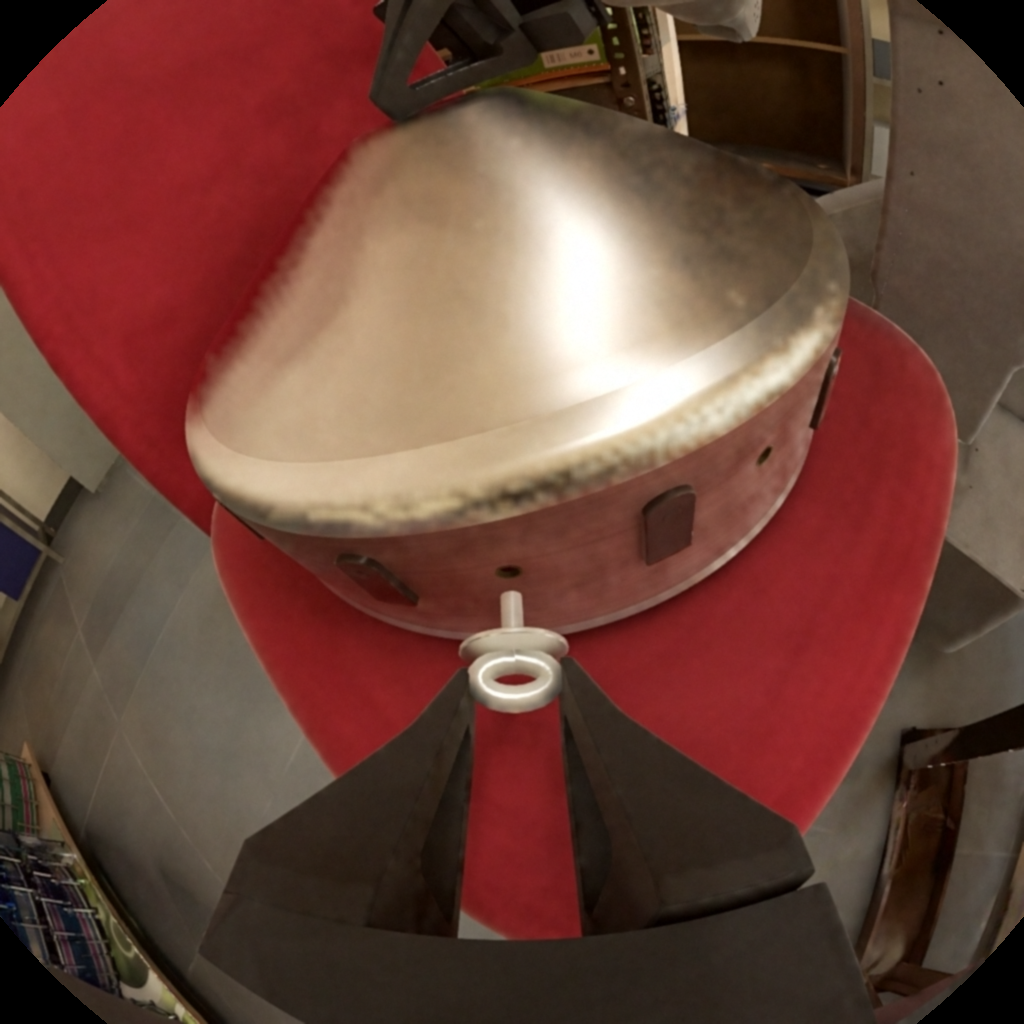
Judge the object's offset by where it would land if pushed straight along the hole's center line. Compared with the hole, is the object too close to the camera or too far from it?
Too close
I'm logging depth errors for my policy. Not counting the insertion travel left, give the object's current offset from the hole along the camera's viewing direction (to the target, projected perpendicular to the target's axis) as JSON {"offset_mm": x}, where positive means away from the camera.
{"offset_mm": -2.9}
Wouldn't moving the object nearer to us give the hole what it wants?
No
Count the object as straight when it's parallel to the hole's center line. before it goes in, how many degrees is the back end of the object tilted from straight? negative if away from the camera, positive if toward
+6°
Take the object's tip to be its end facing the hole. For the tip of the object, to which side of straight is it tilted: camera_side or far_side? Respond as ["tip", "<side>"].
["tip", "far_side"]
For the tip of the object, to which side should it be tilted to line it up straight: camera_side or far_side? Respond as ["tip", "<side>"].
["tip", "camera_side"]
